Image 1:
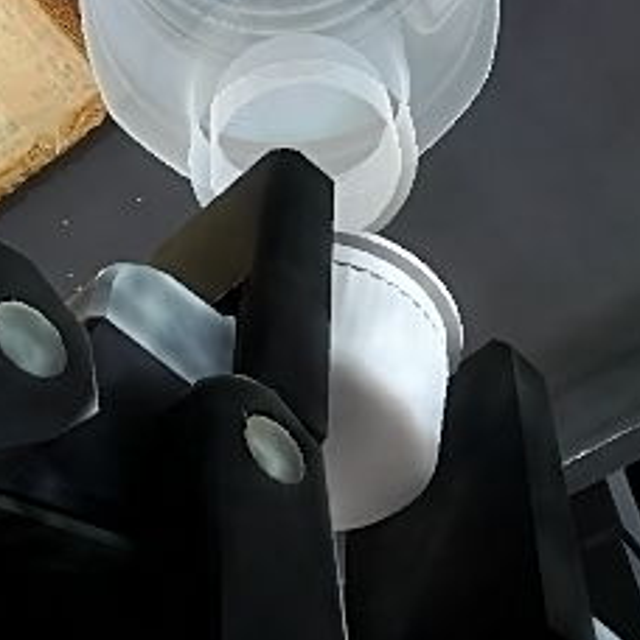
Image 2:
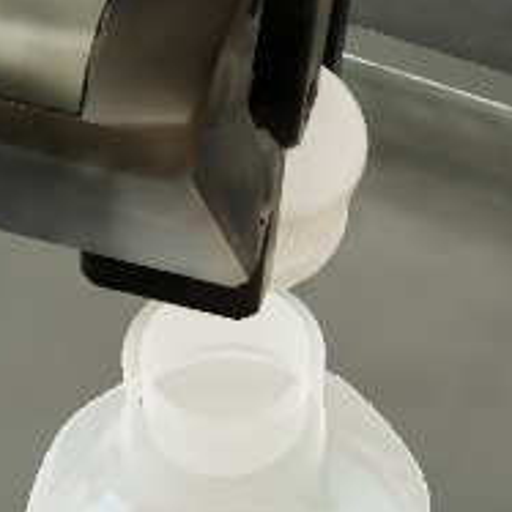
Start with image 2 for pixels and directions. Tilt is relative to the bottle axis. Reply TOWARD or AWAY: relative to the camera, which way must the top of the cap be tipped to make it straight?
AWAY

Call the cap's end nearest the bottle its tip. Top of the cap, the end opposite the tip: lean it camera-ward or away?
Away

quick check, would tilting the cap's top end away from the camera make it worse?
no

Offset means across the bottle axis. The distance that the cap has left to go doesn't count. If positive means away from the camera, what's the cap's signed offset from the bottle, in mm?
+1 mm

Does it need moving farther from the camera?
No.

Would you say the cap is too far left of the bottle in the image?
No

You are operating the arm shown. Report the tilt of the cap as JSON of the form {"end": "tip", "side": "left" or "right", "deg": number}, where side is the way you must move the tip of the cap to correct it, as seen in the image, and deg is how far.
{"end": "tip", "side": "right", "deg": 12}

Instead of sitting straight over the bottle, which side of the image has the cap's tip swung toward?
Left

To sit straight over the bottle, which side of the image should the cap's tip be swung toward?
Right
